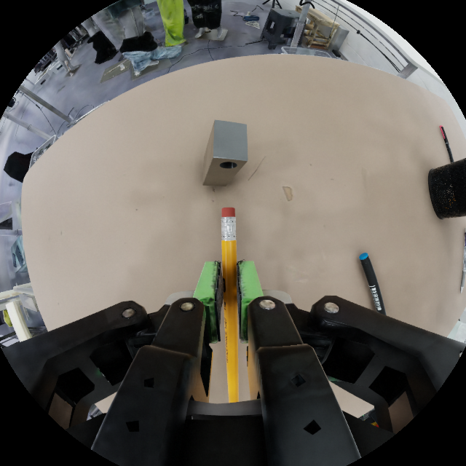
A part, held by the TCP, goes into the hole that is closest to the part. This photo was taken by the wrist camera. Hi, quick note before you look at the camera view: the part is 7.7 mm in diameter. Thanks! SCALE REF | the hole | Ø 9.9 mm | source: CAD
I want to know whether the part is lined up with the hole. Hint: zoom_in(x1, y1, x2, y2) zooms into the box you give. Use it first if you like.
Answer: zoom_in(130, 100, 290, 260)
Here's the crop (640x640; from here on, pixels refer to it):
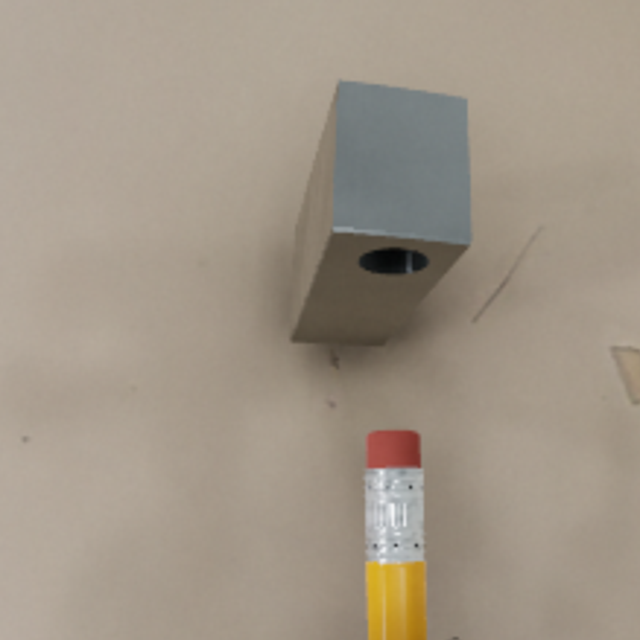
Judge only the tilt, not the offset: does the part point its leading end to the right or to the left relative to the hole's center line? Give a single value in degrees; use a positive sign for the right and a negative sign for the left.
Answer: -1
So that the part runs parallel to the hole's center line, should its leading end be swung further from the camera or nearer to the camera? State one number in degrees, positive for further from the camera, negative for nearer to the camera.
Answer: 3
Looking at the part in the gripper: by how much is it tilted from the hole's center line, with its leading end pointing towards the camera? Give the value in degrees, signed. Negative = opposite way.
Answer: 3
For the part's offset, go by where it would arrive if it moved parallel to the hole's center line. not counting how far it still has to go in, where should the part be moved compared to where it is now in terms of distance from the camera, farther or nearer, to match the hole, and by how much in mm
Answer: farther, 3 mm
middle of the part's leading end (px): (393, 432)
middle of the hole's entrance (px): (393, 262)
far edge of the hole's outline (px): (393, 274)
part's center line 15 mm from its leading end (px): (395, 548)
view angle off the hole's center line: 67°
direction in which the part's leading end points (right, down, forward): [-0.02, -1.00, -0.03]
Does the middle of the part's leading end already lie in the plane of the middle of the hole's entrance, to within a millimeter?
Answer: no
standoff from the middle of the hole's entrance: 25 mm
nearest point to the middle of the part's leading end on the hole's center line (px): (392, 435)
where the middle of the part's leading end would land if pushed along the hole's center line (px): (393, 253)
